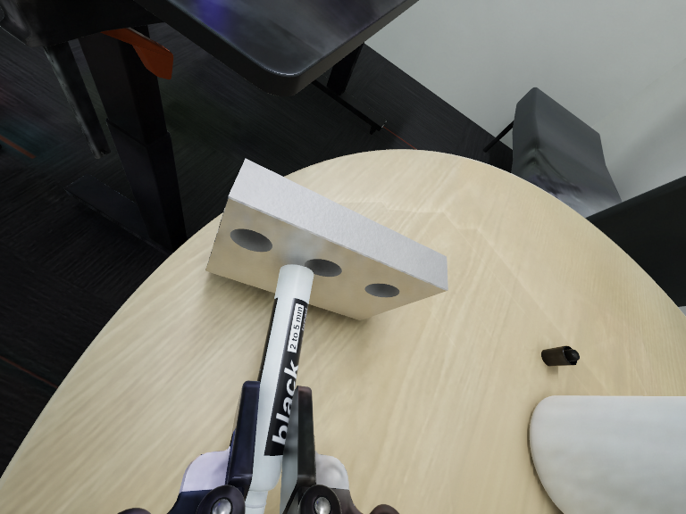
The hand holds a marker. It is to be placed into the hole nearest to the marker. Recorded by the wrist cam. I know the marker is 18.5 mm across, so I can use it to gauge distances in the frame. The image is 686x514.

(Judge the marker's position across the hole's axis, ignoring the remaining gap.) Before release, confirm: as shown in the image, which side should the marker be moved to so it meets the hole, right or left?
Right
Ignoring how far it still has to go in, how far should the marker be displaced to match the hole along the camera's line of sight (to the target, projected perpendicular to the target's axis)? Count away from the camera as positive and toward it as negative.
-3.6 mm
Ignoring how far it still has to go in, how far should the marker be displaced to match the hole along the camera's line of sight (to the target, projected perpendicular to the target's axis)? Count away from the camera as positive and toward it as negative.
-3.6 mm
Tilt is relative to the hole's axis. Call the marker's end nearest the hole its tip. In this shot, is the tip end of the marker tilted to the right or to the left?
It's tilted to the left.
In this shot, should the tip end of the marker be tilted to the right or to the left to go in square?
It should be tilted to the right.
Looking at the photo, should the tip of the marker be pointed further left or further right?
It should be pointed further right.
